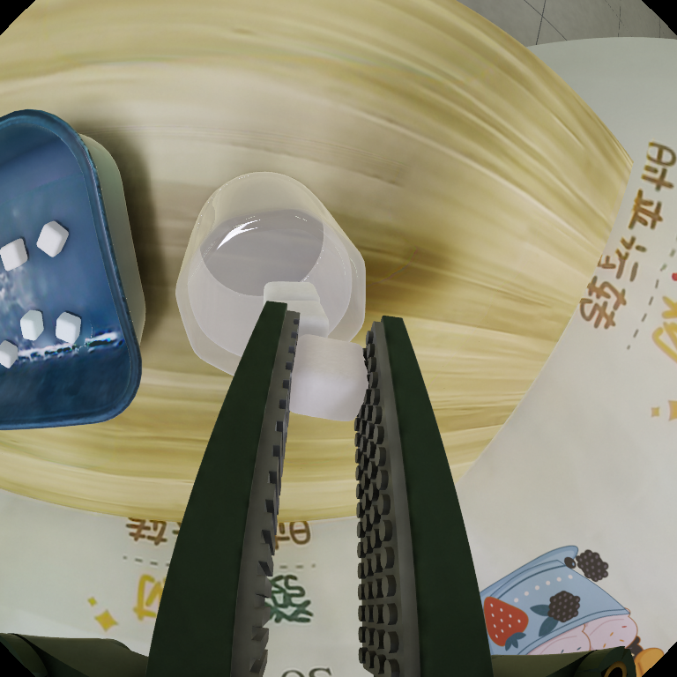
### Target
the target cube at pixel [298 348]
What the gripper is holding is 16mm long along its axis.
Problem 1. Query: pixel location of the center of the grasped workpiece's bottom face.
(327, 355)
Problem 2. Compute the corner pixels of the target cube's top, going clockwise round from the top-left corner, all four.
(269, 322), (330, 322), (322, 370), (268, 372)
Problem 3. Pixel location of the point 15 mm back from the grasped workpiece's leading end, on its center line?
(326, 398)
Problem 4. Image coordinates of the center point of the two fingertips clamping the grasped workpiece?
(328, 357)
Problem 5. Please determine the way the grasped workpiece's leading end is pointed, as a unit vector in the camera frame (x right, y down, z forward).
[-0.02, -0.55, 0.84]
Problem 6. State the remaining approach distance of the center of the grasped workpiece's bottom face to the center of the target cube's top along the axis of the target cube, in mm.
4.7 mm
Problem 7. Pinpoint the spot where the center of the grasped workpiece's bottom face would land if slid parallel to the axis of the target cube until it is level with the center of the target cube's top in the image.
(323, 345)
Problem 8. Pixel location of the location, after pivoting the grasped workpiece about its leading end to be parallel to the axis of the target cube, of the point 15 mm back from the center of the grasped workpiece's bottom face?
(344, 397)
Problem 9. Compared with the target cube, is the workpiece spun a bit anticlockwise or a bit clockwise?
clockwise
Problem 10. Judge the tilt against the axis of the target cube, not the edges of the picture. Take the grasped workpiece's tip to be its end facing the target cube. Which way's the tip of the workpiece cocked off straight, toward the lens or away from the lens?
Away
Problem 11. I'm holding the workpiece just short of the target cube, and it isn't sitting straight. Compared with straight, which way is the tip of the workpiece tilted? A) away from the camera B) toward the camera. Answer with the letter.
A
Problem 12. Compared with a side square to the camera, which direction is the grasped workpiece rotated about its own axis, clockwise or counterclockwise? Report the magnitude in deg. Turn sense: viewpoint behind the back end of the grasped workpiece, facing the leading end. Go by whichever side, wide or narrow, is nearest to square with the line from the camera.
Clockwise, 11°
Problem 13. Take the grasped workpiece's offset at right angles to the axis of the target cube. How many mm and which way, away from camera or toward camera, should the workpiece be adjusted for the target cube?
1.6 mm toward the camera.
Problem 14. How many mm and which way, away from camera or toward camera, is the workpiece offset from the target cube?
1.6 mm away from the camera.
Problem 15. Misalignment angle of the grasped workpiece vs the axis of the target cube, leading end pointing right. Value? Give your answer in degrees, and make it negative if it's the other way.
14
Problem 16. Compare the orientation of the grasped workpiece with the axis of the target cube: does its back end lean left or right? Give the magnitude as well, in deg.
Left, 14°
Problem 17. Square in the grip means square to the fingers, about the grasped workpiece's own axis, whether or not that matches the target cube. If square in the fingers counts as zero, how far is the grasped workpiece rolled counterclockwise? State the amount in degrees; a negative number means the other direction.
-5
